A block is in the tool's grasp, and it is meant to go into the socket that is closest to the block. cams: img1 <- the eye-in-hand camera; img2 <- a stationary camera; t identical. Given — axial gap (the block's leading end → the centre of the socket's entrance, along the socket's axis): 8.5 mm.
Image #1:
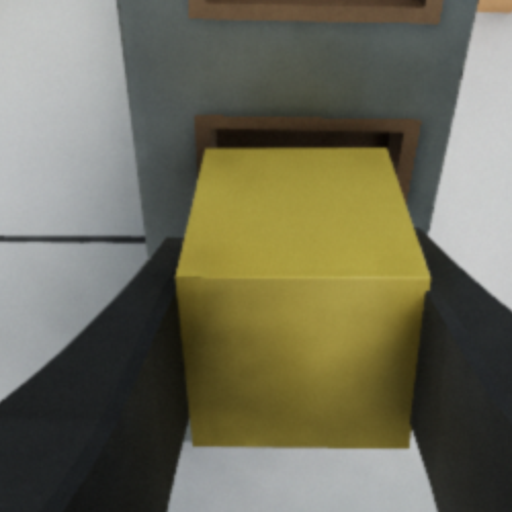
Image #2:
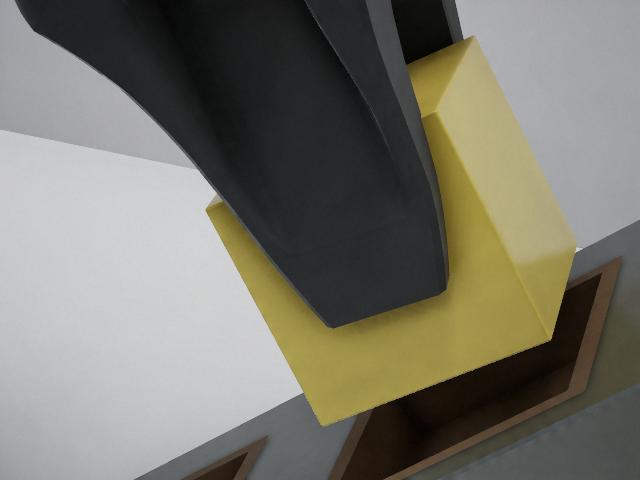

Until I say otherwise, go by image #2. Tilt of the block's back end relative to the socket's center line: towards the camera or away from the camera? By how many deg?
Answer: towards, 2.0 deg
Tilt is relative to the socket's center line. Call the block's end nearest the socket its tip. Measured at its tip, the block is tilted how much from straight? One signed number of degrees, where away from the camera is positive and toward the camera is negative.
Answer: +2.0°
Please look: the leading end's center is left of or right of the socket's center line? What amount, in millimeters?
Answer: right, 3 mm
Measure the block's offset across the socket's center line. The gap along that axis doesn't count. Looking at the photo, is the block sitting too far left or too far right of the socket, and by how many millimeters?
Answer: Too far right, 3 mm
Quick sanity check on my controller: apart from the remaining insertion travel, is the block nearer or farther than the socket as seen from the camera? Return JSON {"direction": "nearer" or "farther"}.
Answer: {"direction": "farther"}
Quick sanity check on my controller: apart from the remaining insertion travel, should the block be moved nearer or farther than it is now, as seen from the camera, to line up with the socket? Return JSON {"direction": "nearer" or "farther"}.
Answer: {"direction": "nearer"}
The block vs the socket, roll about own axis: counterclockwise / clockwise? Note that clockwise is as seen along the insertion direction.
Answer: counterclockwise
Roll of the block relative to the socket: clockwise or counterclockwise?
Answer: counterclockwise
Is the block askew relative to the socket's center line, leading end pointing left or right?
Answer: left
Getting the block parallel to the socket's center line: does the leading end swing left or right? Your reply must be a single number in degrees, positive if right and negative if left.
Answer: 6.1
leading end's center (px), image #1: (295, 222)
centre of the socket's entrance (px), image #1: (302, 204)
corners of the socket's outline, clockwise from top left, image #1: (210, 128), (404, 132), (381, 269), (215, 266)
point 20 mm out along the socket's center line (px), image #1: (306, 267)
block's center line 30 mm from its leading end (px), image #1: (299, 324)
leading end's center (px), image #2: (454, 333)
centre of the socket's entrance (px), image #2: (469, 385)
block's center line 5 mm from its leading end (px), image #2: (440, 307)
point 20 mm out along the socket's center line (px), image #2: (403, 286)
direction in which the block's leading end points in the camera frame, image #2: [0.45, 0.86, 0.24]
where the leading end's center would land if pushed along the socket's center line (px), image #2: (482, 374)
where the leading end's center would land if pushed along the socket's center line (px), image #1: (294, 198)
